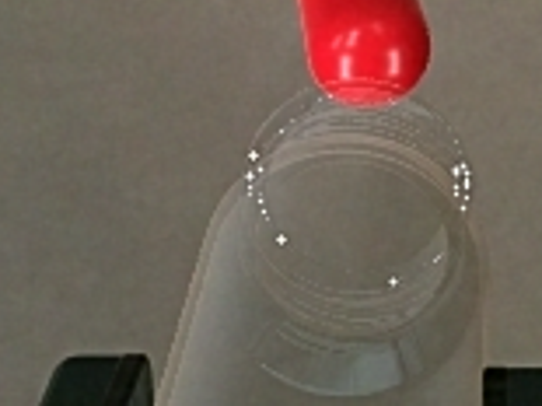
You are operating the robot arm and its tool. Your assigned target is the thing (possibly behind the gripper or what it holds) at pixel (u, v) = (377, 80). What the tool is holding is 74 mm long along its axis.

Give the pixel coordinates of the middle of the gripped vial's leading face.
(359, 184)
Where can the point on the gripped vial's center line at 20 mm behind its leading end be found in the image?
(345, 279)
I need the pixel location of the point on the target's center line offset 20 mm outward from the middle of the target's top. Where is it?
(409, 222)
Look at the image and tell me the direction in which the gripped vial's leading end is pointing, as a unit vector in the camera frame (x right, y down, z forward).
[0.02, -0.21, 0.98]
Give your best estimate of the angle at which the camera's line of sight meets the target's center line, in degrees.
42
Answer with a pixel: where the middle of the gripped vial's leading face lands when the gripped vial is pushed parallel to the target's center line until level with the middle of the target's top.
(351, 143)
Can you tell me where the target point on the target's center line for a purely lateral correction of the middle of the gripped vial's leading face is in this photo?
(386, 120)
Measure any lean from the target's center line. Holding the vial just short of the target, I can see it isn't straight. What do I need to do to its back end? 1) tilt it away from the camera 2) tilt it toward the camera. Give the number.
1
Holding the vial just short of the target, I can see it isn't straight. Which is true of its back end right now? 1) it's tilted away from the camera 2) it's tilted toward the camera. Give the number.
2
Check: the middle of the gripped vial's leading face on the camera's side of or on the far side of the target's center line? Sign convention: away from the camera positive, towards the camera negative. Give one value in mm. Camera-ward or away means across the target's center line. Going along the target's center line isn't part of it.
7.5
